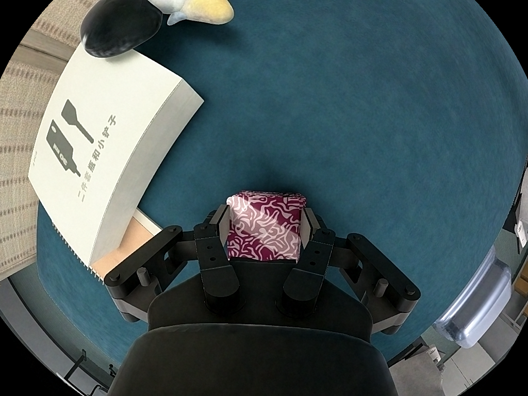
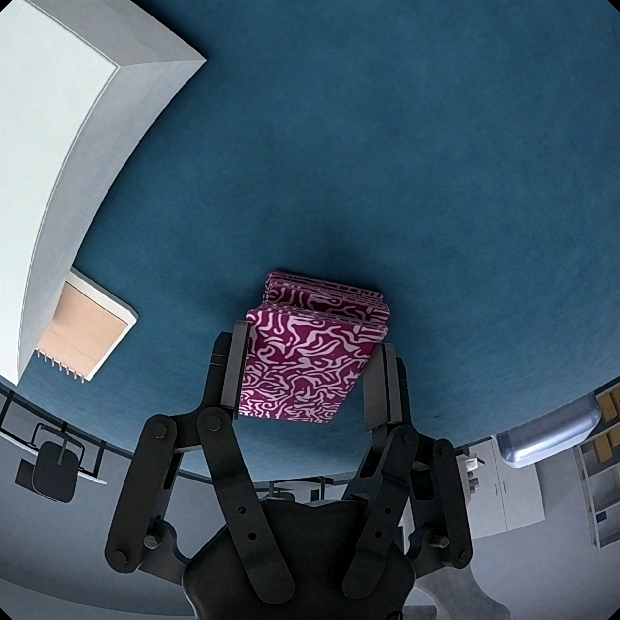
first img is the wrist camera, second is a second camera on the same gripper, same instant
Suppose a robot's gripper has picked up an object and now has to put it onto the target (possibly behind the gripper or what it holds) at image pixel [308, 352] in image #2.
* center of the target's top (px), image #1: [269, 241]
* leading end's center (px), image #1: [265, 248]
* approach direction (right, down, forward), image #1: [0.04, -0.20, 0.98]
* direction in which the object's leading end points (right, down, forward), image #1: [0.02, -0.09, 1.00]
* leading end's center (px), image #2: [302, 374]
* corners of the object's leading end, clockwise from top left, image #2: [259, 299], [390, 324], [329, 418], [239, 407]
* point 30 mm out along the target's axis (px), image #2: [306, 402]
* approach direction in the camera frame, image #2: [0.02, -0.74, 0.67]
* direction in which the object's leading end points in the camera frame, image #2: [-0.02, -0.66, 0.75]
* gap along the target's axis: 15 mm
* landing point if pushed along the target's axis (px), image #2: [303, 351]
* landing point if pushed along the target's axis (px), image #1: [265, 241]
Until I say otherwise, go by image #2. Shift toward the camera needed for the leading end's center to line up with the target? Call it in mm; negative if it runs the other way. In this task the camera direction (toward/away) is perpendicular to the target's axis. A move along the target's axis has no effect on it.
-1
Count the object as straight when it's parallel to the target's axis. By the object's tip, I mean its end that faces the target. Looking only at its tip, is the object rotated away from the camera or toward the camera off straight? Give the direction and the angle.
Away from the camera, 6°
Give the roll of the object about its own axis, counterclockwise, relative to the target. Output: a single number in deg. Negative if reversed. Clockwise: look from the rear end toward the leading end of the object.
1
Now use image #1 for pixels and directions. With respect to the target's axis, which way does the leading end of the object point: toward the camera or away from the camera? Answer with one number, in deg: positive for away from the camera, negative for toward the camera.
7
